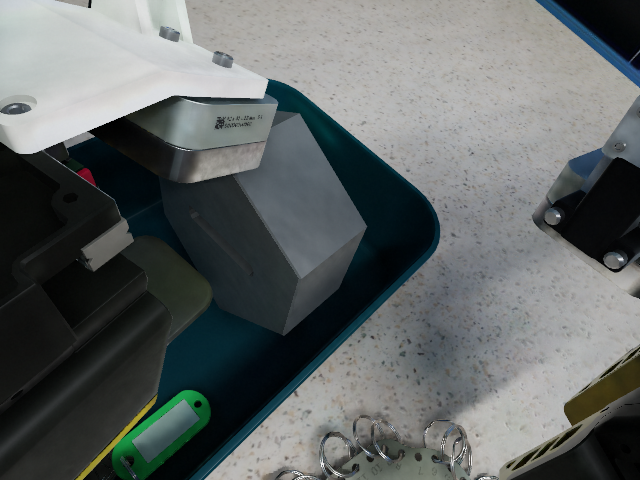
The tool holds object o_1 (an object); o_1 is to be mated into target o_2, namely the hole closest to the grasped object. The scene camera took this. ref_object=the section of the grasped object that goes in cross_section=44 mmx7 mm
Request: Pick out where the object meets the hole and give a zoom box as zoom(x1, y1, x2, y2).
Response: zoom(130, 150, 310, 330)
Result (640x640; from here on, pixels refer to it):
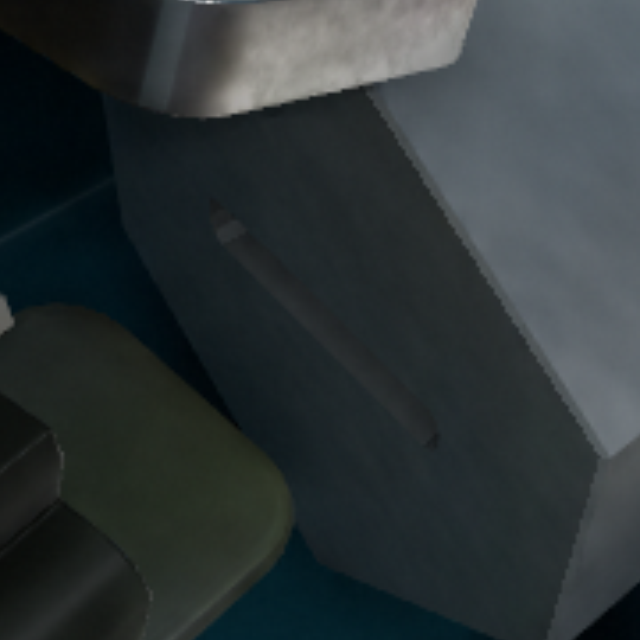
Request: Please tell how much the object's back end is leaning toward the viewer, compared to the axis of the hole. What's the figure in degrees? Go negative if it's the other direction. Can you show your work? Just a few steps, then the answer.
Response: Leading end at (196,397)
10 mm back along its center line: (133,446)
If it were straight, that would be at (126,443)
The difference has a component of 3.2 px toward the viewer
At about 2.04 px/mm, that's 3.2 / 2.04 = 1.6 mm
Its back end leans asin(1.6 / 10) = 9° that way, so its leading end points away from the viewer
Answer: 9
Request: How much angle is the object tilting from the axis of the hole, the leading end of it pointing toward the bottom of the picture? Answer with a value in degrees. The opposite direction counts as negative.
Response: -5
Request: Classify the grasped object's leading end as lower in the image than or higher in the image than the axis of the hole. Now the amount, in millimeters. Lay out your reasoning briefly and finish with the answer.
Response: Leading end at (196,397), hole at (319,322)
Gap along the axis ≈ 18.7 mm
Pushed straight in, it lands at (318,319)
Its miss has a component of 2.6 px toward the top of the picture
Scale that way ≈ 7.81 px/mm
Offset = 2.6 / 7.81 = 0.3 mm
Answer: 0.3 mm higher
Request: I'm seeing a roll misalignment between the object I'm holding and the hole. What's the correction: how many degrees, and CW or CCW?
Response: 8° CCW
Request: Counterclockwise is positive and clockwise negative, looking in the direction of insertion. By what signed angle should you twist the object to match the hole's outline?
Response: +8°
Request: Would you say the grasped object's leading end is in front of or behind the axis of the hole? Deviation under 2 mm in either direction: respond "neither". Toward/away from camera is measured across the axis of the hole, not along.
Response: neither
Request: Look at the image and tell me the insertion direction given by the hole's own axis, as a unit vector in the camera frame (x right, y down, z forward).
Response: [0.68, -0.51, 0.53]
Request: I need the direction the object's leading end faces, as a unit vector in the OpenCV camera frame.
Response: [0.55, -0.54, 0.64]
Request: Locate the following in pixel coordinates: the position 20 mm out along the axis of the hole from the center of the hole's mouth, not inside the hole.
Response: (188,406)
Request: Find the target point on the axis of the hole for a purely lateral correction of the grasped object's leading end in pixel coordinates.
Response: (197,400)
